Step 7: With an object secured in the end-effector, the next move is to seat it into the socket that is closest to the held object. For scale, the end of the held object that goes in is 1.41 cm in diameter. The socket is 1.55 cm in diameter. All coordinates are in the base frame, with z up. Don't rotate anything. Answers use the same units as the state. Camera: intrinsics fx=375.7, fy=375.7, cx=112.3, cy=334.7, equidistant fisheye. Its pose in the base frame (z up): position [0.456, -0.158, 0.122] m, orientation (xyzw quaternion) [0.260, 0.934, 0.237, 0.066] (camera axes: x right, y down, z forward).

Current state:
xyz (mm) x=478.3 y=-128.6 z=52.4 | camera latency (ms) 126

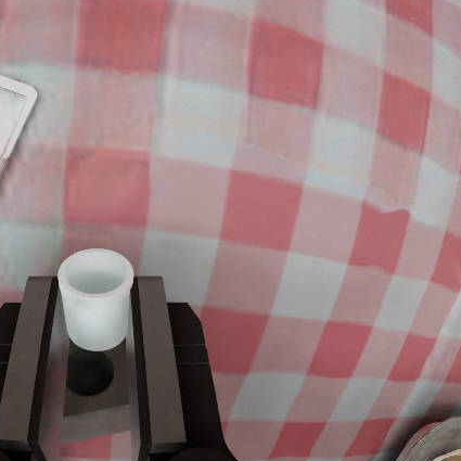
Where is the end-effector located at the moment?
x=478.3 y=-128.6 z=52.4
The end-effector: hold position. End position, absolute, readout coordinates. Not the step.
x=478.3 y=-128.6 z=52.4
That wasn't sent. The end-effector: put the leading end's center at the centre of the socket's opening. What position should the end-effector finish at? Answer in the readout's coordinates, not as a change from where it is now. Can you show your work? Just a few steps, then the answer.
Now at x=478.3 y=-128.6 z=52.4
Move by x=14.9 y=17.2 z=-15.7
x: 478.3 + 14.9 = 493.2
y: -128.6 + 17.2 = -111.4
z: 52.4 - 15.7 = 36.7
Answer: x=493.2 y=-111.4 z=36.7
